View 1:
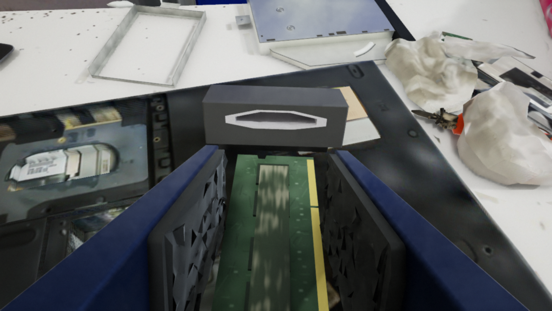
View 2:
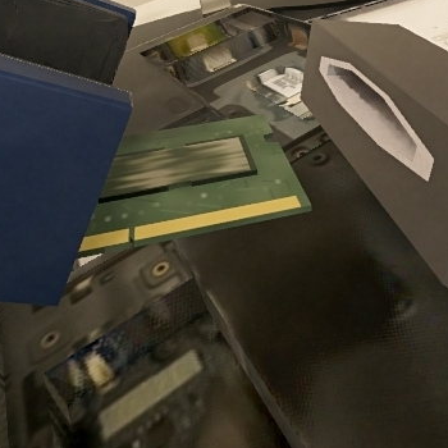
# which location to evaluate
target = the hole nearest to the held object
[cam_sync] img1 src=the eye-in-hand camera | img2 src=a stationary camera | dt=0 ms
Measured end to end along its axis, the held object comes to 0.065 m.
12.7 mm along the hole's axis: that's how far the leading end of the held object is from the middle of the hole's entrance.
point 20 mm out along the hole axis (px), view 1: (276, 144)
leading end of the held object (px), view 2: (283, 154)
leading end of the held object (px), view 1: (275, 156)
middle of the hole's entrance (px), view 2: (363, 102)

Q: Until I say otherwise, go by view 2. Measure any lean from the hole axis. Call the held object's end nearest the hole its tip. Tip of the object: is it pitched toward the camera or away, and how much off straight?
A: Toward, 5.5°

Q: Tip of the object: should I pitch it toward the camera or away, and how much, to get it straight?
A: Away, 5.5°
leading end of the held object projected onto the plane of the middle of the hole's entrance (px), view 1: (275, 140)

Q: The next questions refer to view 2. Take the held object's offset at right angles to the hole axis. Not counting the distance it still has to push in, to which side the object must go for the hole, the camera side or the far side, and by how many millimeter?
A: To the camera side, 4 mm.

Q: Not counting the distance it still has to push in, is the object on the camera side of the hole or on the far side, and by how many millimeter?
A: On the far side, 4 mm.
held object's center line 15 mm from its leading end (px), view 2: (192, 170)
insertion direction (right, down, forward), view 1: [0.00, -0.52, 0.85]
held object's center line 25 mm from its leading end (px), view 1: (273, 208)
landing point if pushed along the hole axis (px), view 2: (353, 153)
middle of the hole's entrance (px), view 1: (276, 119)
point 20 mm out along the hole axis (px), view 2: (247, 101)

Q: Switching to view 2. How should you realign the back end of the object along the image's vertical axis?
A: Tilt it up

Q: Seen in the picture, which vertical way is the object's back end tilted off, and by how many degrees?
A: Down, 8.7°
